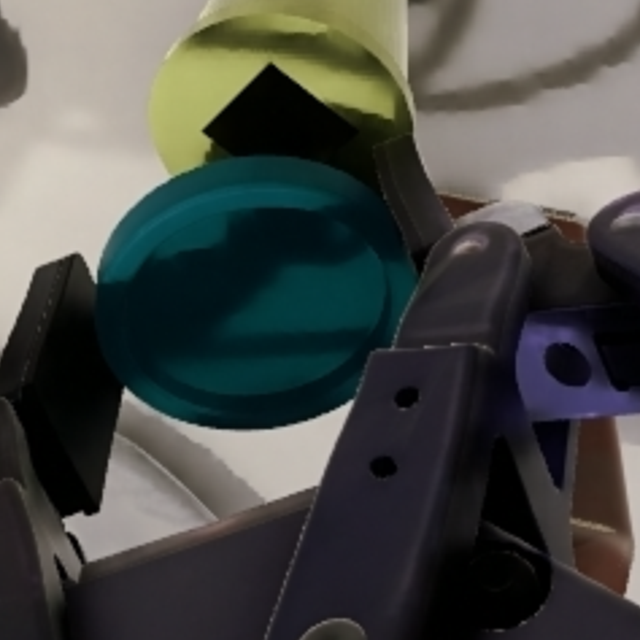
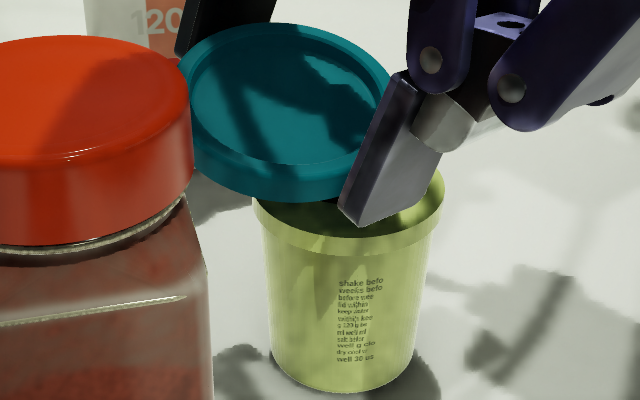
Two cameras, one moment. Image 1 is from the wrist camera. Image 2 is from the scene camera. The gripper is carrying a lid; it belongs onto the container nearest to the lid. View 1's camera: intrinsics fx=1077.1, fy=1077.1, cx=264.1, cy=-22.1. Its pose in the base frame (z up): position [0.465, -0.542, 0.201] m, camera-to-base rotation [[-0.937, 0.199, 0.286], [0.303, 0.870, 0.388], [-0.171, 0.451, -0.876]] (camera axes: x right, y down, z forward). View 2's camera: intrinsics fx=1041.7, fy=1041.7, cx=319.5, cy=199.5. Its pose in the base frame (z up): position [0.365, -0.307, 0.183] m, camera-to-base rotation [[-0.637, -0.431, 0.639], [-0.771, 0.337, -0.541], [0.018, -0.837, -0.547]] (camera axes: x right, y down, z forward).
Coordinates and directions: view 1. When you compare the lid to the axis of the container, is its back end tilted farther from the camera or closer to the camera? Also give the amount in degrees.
closer, 4°
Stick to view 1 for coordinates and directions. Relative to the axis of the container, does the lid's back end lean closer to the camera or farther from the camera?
closer
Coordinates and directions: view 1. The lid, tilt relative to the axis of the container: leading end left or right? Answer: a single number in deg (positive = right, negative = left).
-15
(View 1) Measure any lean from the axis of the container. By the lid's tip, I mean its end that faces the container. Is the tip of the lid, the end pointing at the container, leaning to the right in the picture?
No
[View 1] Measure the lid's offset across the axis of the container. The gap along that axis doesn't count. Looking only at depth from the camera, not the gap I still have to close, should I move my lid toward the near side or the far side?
Toward the near side.
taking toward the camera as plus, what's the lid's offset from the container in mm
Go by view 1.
-15.8 mm
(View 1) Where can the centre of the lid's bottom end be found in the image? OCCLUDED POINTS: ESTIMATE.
(255, 284)
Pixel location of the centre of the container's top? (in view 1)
(278, 131)
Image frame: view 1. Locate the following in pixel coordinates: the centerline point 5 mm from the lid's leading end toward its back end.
(257, 306)
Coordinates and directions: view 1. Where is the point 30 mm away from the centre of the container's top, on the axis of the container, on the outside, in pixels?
(246, 249)
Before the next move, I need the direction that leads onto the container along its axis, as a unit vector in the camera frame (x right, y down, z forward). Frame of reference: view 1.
[0.17, -0.45, 0.88]
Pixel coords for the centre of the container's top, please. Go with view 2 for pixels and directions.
(348, 182)
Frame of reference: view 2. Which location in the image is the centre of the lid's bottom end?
(283, 118)
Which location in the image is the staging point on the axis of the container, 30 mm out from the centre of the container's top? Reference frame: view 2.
(352, 67)
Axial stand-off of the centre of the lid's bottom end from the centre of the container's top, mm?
19.9 mm
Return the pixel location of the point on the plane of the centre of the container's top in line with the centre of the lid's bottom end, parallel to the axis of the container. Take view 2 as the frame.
(283, 193)
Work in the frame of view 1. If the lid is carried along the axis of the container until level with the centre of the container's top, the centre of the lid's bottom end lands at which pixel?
(275, 205)
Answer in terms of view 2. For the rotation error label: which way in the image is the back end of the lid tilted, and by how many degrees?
Right, 6°
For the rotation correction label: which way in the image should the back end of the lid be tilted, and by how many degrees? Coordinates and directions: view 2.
Left, 6°
